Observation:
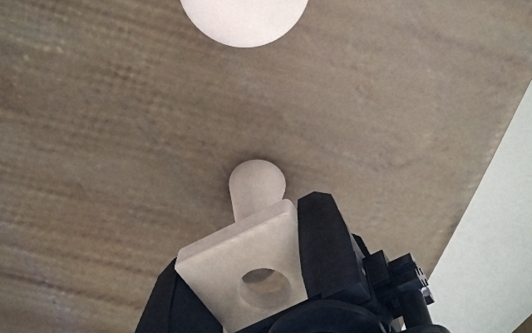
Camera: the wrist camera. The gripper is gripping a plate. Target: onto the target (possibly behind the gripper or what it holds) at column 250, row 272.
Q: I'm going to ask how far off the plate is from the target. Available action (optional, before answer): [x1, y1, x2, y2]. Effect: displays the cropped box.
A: [150, 93, 390, 333]
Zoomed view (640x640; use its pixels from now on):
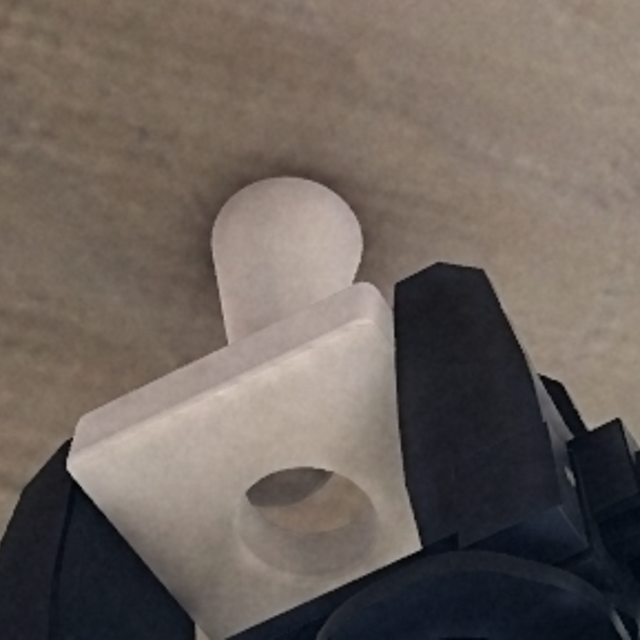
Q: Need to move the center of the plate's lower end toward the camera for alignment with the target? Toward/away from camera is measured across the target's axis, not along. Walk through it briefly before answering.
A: Leading end at [313, 474], target at [268, 478]
Gap along the axis ≈ 0.9 mm
Pushed straight on, it lands at [313, 469]
Its miss has a component of 10.9 px toward the camera
Scale that way ≈ 6.13 px/mm
Offset = 10.9 / 6.13 = 1.8 mm
Answer: no
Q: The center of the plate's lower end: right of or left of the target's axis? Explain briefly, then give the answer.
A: Leading end at [313, 474], target at [268, 478]
Gap along the axis ≈ 0.9 mm
Pushed straight on, it lands at [313, 469]
Its miss has a component of 44.1 px right
Scale that way ≈ 7.69 px/mm
Offset = 44.1 / 7.69 = 5.7 mm
Answer: right
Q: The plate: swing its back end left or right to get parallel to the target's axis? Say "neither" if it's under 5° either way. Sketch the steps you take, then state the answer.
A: Leading end at [313, 474]
10 mm back along its center line: [309, 525]
If it were straight, that would be at [310, 525]
The difference has a component of 1.2 px left
At about 8.11 px/mm, that's 1.2 / 8.11 = 0.1 mm
Its back end leans asin(0.1 / 10) = 1° that way, so its leading end points right
Answer: neither
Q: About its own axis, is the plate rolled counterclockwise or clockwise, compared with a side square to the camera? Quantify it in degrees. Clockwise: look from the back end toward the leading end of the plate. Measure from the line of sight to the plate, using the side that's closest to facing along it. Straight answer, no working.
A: 34° counterclockwise
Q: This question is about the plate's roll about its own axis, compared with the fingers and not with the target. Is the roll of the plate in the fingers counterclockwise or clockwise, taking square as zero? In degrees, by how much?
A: 1° clockwise
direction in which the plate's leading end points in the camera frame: [0.04, -0.47, 0.88]
